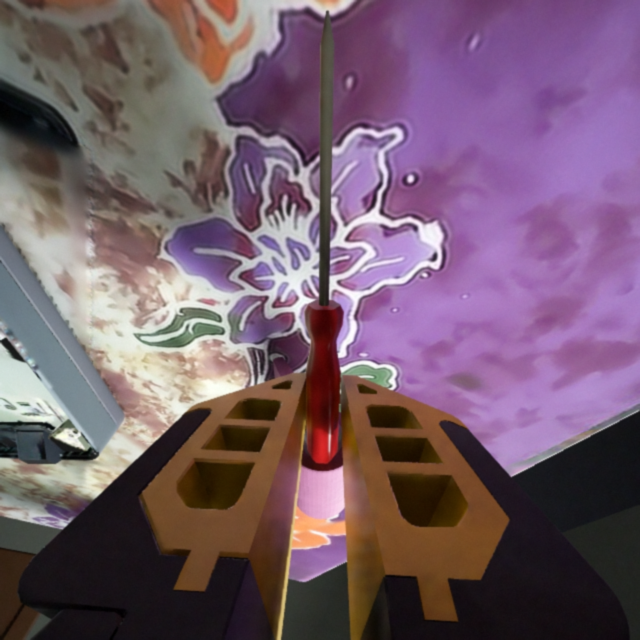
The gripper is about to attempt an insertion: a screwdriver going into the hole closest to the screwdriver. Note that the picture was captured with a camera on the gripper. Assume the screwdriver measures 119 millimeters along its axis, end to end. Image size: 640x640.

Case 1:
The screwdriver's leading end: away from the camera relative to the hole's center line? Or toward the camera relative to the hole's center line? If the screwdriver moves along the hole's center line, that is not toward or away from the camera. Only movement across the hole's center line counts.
Toward

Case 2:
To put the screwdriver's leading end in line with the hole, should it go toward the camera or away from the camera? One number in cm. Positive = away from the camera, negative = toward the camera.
0.95

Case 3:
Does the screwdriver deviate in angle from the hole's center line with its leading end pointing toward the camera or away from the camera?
Toward

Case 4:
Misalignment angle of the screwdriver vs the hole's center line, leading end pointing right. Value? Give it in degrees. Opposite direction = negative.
0

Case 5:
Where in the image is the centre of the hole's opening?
[322, 436]

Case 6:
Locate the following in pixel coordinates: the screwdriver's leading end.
[322, 455]

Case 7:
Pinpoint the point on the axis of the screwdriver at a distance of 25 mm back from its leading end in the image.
[322, 399]

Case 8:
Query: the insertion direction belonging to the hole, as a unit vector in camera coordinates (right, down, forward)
[-0.01, 0.82, 0.57]

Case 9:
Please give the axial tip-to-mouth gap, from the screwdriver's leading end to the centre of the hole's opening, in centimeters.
0.26 cm

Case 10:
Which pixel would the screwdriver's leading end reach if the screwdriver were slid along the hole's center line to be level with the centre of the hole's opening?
[322, 459]

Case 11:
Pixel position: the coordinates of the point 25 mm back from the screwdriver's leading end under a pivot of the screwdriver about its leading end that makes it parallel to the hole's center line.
[323, 411]
